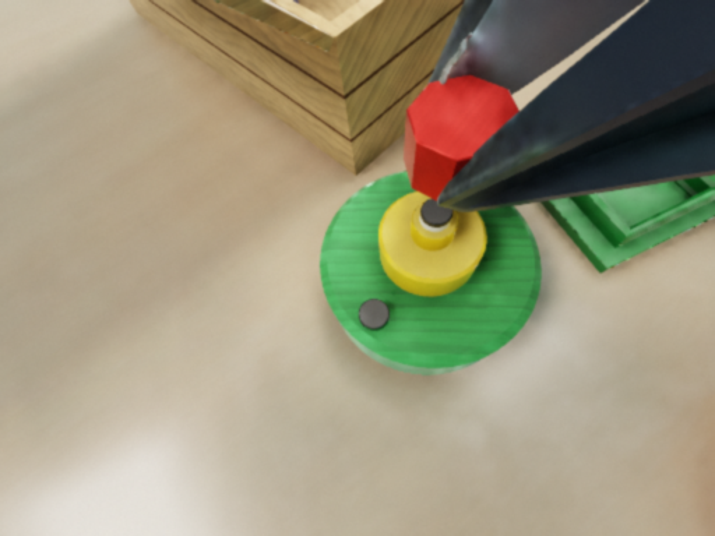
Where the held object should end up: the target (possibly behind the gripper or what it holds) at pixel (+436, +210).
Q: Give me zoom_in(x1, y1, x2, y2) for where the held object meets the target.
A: zoom_in(360, 70, 530, 240)
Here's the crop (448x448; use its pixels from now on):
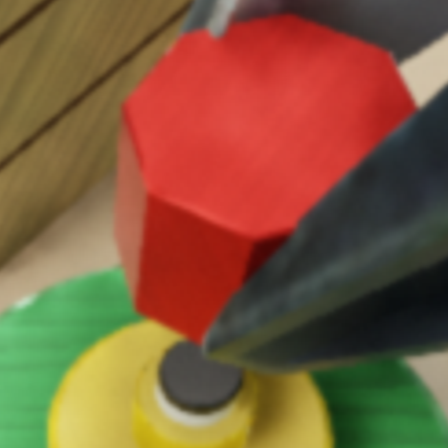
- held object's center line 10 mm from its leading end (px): (260, 167)
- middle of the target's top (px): (201, 370)
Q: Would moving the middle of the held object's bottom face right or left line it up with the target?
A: left
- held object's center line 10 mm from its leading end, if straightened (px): (259, 166)
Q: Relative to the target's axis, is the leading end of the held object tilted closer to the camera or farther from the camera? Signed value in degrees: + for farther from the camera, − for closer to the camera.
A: 0
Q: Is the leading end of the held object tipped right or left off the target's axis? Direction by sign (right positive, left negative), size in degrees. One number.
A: -1
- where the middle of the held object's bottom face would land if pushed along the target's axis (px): (220, 325)
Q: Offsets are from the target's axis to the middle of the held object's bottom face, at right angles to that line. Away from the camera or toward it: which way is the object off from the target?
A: away
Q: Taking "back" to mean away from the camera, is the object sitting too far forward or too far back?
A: too far back
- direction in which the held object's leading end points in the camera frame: [0.09, 0.38, 0.92]
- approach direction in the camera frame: [0.09, 0.39, 0.92]
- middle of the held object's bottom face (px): (237, 254)
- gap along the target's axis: 0.0103 m
